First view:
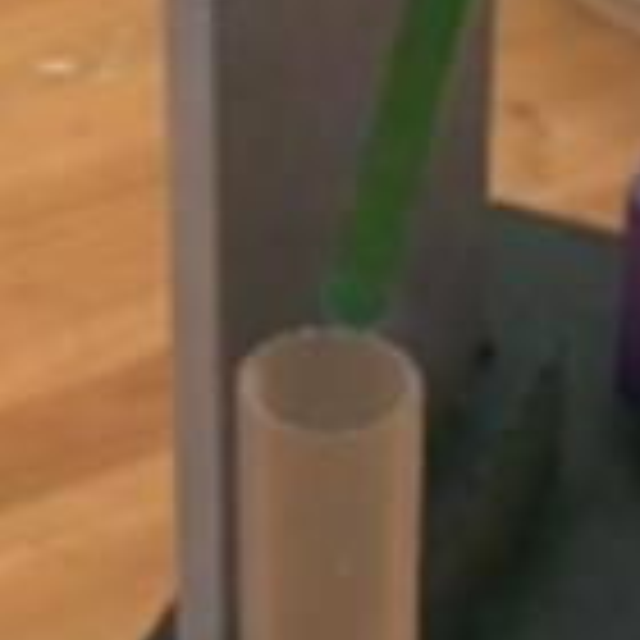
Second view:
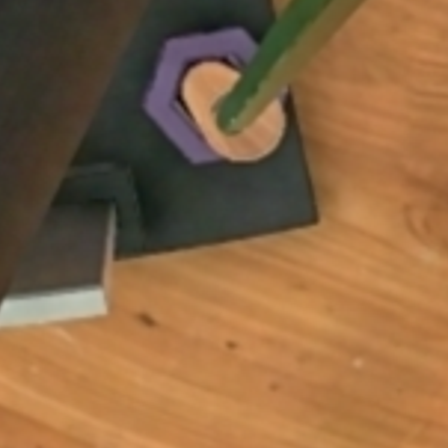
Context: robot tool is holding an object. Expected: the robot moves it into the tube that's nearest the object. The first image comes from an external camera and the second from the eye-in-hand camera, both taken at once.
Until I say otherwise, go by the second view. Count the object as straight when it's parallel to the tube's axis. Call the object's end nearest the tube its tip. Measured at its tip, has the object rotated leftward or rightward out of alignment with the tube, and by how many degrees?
Leftward, 2°

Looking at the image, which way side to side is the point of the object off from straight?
Left

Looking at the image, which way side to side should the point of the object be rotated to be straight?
Right

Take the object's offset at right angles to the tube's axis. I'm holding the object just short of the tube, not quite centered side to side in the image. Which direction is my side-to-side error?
Leftward.

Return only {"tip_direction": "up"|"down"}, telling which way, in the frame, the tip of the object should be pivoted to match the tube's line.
{"tip_direction": "up"}

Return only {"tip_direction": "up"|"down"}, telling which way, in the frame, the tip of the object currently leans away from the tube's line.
{"tip_direction": "down"}
